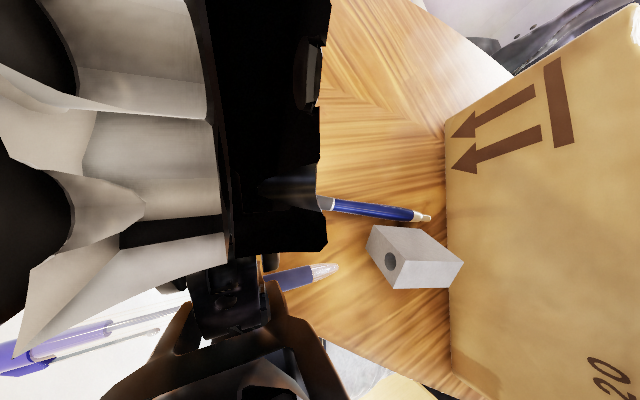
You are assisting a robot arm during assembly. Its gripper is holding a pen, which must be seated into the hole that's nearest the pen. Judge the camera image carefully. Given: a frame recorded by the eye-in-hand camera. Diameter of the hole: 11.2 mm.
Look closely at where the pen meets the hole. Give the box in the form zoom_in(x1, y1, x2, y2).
zoom_in(260, 180, 440, 360)
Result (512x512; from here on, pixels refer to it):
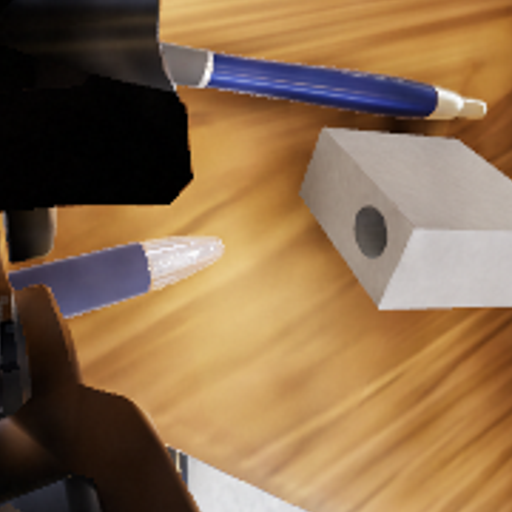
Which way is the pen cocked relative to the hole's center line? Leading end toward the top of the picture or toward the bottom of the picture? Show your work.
Leading end at [219, 246]
30 mm back along its center line: [81, 283]
If it were straight, that would be at [78, 244]
The difference has a component of 38.4 px toward the bottom of the picture
At about 5.52 px/mm, that's 38.4 / 5.52 = 7.0 mm
Its back end leans asin(7.0 / 30) = 13° that way, so its leading end points toward the top of the picture
=> up
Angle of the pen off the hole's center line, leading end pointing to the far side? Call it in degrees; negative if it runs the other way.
2
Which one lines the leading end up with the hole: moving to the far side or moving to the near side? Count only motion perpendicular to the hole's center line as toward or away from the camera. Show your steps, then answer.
Leading end at [219, 246], hole at [370, 231]
Gap along the axis ≈ 31.5 mm
Pushed straight in, it lands at [346, 248]
Its miss has a component of 25.3 px to the far side
Scale that way ≈ 2.78 px/mm
Offset = 25.3 / 2.78 = 9.1 mm
=> near side
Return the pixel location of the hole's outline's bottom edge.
[372, 259]
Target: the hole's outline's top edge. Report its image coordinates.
[367, 204]
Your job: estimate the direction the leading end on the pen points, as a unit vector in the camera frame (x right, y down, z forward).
[0.92, -0.10, 0.38]
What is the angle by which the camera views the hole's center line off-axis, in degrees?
53
